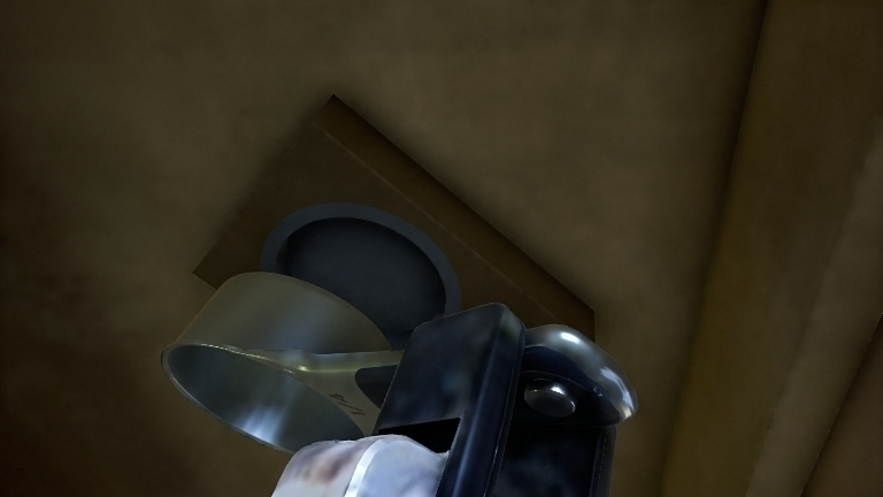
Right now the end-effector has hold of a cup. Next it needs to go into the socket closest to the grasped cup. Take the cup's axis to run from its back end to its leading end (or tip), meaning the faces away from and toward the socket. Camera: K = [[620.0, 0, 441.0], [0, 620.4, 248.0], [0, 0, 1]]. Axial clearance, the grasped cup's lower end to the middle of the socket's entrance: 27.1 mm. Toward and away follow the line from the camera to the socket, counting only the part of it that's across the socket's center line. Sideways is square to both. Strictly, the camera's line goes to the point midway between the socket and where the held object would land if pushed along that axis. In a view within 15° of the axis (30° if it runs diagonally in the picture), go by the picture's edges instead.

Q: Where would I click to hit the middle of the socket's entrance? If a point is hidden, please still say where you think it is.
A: (359, 290)

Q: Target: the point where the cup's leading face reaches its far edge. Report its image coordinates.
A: (296, 365)

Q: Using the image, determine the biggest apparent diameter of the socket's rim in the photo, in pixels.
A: 177 px

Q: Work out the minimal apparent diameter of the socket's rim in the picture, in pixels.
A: 127 px

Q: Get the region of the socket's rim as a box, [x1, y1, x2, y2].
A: [275, 217, 445, 352]

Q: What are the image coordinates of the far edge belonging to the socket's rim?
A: (333, 343)

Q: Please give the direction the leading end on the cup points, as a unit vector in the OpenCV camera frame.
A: [0.31, -0.73, 0.61]

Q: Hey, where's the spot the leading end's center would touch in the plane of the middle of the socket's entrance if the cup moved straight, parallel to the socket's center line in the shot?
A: (338, 271)

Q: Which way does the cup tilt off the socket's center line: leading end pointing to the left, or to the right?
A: Right

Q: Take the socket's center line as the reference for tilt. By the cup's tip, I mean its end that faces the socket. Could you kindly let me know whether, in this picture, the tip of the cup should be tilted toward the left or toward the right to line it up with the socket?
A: The tip should be tilted toward the left.

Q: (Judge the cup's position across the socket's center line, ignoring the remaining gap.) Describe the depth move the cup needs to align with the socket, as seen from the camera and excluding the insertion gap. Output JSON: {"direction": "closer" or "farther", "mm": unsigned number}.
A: {"direction": "farther", "mm": 3.8}

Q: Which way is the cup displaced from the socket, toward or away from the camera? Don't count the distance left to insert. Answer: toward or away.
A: toward

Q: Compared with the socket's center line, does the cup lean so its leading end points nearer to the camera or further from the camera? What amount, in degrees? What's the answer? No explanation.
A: Nearer, 15 degrees

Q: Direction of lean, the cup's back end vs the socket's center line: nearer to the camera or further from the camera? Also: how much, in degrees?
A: Further, 15 degrees
